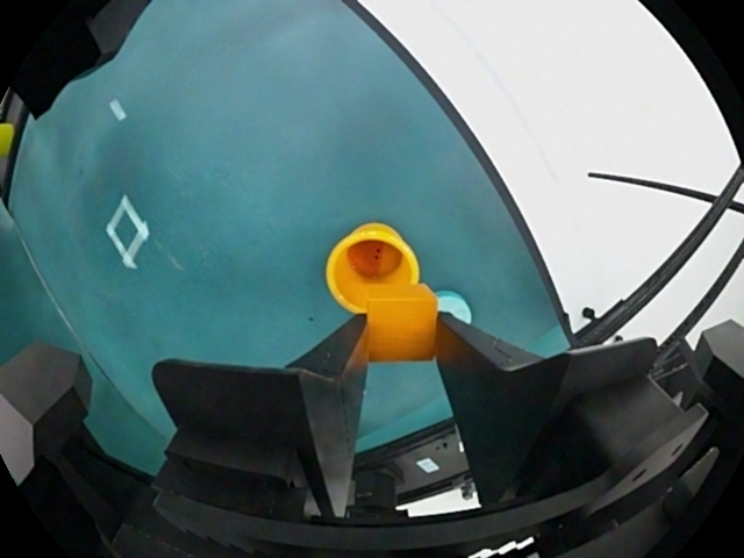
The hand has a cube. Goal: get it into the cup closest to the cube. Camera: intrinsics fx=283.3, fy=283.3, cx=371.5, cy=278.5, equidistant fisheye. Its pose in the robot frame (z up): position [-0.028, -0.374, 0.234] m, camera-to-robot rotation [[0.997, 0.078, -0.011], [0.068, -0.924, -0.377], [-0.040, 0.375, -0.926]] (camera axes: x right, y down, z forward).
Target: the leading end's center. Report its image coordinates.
[396, 311]
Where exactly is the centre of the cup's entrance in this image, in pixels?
[372, 277]
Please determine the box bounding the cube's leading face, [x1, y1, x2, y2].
[367, 283, 425, 337]
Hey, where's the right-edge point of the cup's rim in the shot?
[411, 277]
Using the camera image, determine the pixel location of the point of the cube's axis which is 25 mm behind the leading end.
[402, 332]
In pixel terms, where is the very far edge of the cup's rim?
[372, 311]
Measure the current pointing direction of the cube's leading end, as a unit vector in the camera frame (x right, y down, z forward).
[-0.01, -0.19, 0.98]
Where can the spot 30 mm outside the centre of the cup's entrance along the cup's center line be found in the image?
[370, 297]
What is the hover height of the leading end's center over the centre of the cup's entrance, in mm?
58.8 mm
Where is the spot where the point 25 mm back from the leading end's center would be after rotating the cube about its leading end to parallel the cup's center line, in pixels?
[398, 343]
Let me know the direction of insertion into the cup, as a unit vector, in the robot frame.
[0.00, 0.00, -1.00]
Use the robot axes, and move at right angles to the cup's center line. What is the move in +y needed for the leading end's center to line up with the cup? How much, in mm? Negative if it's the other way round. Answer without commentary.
-7.9
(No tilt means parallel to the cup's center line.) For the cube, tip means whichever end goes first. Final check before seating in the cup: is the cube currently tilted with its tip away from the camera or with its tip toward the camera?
It is tilted with its tip 11.0° away from the camera.
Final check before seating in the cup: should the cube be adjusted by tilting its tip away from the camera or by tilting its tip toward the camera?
It should be adjusted by tilting its tip 11.0° toward the camera.
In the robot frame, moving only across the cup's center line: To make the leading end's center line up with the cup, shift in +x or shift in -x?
-x
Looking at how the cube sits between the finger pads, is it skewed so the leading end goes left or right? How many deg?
Left, 0.9°
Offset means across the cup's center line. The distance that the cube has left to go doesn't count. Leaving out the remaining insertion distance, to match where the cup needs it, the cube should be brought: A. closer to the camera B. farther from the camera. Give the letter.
B
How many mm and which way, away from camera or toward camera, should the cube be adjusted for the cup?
7.1 mm away from the camera.
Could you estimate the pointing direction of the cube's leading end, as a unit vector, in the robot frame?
[-0.04, -0.19, -0.98]
